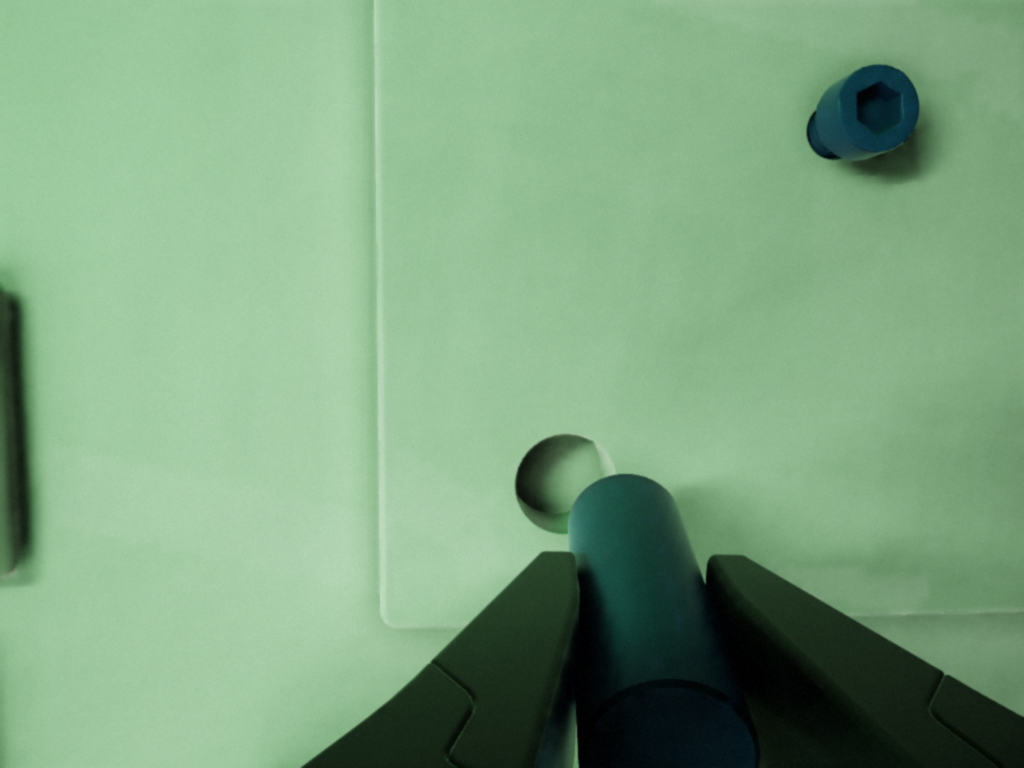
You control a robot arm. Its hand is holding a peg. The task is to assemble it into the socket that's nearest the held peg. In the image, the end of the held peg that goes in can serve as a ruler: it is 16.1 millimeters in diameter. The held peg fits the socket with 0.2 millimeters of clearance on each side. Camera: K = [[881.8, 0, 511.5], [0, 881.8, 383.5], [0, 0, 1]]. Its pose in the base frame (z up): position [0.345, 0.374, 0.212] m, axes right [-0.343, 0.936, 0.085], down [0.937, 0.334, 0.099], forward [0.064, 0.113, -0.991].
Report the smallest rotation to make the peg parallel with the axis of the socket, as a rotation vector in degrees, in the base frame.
[-3, -12, 0]
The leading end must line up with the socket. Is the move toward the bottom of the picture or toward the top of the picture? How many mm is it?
1 mm up
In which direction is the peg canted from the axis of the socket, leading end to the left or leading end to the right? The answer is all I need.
right
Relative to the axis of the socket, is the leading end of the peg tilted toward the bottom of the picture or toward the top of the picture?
up
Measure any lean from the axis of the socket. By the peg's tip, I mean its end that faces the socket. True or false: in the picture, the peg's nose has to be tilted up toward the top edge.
False
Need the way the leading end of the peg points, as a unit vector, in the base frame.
[-0.21, 0.05, -0.98]
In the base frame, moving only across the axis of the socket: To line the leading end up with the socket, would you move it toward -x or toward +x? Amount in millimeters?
1 mm +x
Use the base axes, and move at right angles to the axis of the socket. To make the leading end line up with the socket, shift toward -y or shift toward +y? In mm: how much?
5 mm -y
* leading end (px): [624, 525]
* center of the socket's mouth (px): [566, 484]
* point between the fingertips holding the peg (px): [626, 594]
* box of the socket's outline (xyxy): [516, 434, 615, 533]
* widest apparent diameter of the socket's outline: 101 px
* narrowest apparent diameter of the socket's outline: 97 px
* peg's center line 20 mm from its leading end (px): [637, 596]
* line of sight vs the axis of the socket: 15 deg
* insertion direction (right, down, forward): [-0.08, -0.10, 0.99]
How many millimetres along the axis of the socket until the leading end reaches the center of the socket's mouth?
Can't tell exactly when looking along the axis: about 17 to 32 mm. A side view would settle it.
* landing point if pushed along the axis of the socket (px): [596, 490]
